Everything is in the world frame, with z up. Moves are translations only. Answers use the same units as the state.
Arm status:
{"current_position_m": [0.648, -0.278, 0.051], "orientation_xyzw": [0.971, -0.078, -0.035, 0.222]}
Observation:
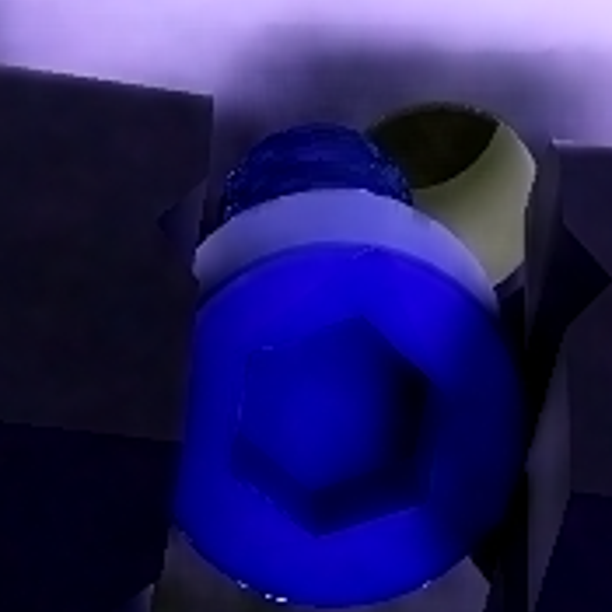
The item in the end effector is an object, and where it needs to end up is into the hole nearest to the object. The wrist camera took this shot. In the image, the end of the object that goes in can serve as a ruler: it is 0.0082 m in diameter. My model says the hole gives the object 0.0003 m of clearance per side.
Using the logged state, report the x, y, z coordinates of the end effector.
[0.648, -0.278, 0.051]
